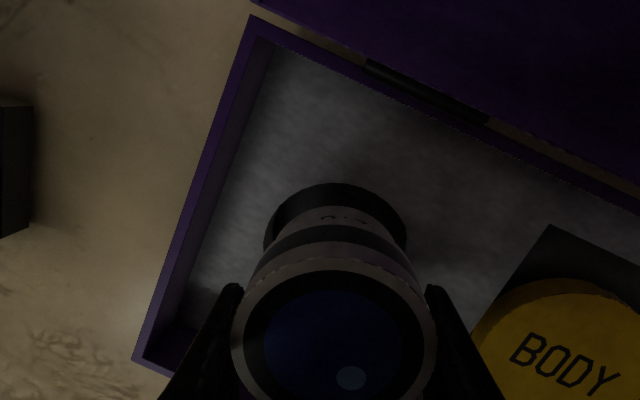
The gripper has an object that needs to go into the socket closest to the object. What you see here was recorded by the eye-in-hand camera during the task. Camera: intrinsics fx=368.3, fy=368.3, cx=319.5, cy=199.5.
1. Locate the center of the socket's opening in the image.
x=335, y=254

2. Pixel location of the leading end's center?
x=334, y=266

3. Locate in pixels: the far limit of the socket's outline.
x=325, y=317

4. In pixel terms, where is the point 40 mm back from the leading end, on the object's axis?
x=332, y=335

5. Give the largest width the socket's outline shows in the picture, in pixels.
148 px

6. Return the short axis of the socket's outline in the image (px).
134 px

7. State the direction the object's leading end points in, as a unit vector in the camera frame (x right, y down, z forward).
[0.05, -0.30, 0.95]

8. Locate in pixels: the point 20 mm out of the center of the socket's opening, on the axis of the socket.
x=331, y=280

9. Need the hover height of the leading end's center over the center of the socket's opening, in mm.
5 mm

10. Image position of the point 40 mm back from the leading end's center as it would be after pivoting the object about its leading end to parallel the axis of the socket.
x=323, y=333

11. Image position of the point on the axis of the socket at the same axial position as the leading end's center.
x=334, y=260

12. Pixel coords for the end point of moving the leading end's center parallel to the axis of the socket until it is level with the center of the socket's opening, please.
x=335, y=260

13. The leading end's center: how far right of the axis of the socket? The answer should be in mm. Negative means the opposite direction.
0

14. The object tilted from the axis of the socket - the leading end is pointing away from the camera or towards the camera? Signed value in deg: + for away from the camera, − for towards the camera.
-0.1

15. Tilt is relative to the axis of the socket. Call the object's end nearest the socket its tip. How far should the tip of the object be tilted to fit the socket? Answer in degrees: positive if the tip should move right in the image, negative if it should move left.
+3.8°

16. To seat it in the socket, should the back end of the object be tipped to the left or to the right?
left

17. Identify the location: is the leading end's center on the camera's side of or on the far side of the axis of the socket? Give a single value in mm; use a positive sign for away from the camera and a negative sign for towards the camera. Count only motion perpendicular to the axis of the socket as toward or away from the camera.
3

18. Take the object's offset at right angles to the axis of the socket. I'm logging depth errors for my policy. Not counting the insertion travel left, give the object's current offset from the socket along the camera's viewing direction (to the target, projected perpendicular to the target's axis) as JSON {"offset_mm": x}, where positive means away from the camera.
{"offset_mm": 3}
